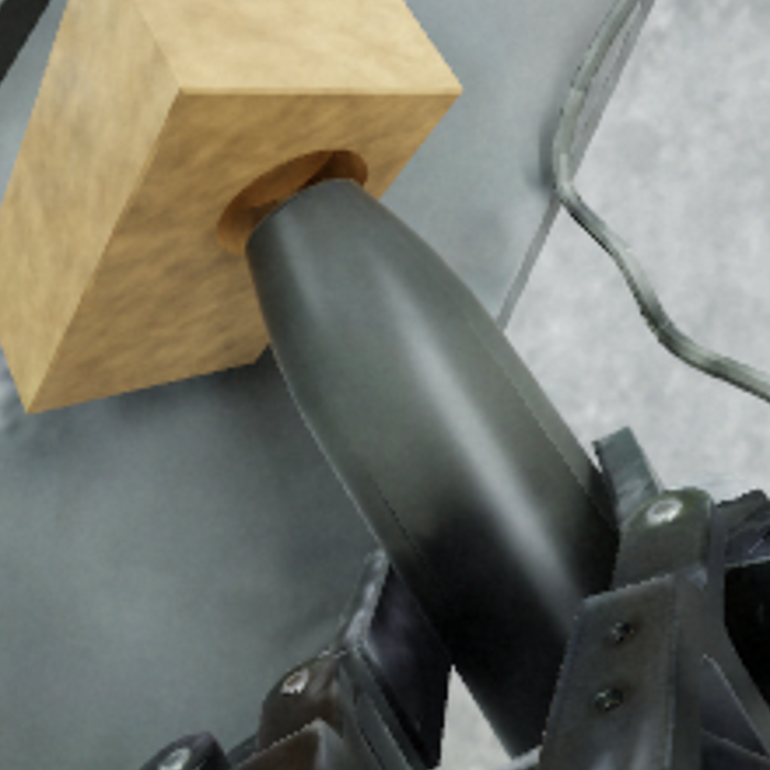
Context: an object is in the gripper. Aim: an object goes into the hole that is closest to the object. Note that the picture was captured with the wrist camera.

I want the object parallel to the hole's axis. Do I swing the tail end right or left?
Left
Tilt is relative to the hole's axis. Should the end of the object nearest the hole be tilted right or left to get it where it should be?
right
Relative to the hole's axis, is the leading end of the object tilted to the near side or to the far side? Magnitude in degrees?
9 degrees to the near side
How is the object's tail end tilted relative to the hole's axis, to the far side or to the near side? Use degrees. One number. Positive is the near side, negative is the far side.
-9
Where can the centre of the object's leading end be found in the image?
(297, 214)
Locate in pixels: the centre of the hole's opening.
(293, 205)
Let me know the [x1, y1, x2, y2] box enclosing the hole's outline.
[216, 149, 367, 255]
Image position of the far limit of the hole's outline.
(311, 236)
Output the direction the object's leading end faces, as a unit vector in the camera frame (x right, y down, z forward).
[-0.54, -0.82, 0.21]
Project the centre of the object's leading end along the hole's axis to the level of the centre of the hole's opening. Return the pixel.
(292, 204)
